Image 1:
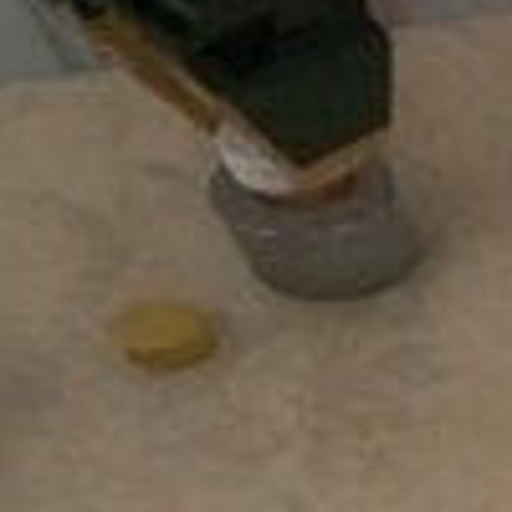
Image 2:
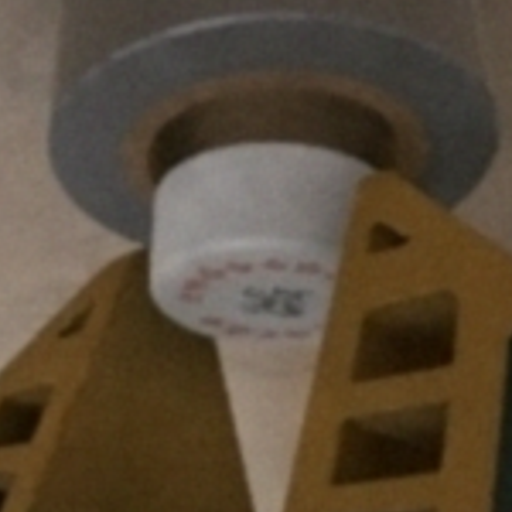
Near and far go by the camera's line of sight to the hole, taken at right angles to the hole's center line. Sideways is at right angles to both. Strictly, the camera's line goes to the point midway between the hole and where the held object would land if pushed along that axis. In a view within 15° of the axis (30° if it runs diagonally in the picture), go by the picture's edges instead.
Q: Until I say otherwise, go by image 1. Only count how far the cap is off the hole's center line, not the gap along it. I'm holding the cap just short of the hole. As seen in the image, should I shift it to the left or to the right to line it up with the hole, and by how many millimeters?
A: To the right, 4 mm

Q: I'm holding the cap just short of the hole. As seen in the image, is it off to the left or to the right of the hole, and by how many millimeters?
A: To the left, 4 mm

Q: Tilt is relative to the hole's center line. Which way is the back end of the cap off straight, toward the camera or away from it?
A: Toward the camera, by 4.3°.

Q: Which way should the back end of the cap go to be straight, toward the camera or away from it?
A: Away from the camera, by 4.3°.
